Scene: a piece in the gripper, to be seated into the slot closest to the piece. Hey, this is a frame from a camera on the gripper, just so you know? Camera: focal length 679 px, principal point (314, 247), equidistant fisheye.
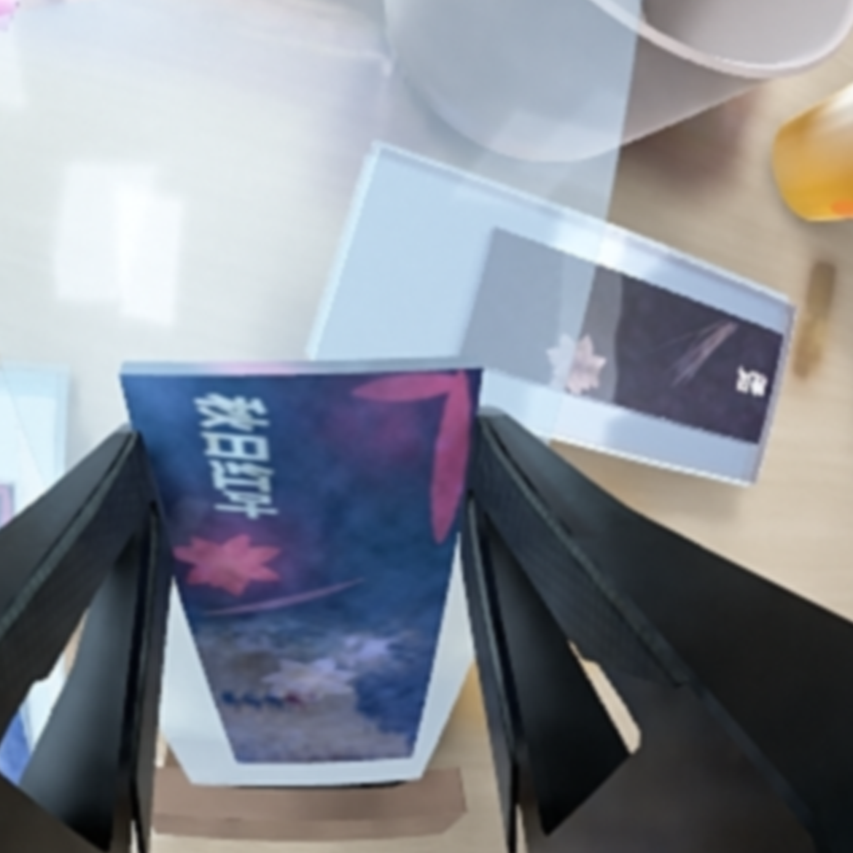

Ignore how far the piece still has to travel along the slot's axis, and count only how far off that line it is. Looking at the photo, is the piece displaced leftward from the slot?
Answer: No
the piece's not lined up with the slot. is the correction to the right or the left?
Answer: to the left
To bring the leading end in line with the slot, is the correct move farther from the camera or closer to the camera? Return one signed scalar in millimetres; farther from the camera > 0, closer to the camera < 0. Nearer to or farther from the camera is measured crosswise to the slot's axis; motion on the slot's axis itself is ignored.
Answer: 5.4
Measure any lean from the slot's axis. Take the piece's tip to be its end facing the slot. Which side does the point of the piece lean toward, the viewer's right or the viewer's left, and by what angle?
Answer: The viewer's right, 6°
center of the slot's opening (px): (300, 784)
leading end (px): (306, 785)
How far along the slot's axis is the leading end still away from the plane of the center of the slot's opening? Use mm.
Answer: Hard to tell at this size: roughly 0 to 26 mm. A closer look would settle it.
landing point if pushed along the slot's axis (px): (300, 799)
